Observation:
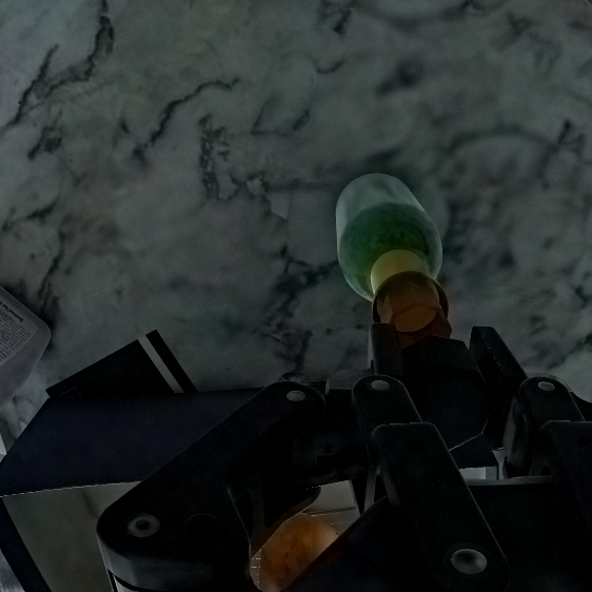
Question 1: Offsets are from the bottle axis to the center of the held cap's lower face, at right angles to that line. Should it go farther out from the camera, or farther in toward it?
Farther in toward the camera, 4 mm.

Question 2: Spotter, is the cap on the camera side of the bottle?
No

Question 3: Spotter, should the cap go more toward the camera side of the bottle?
Yes
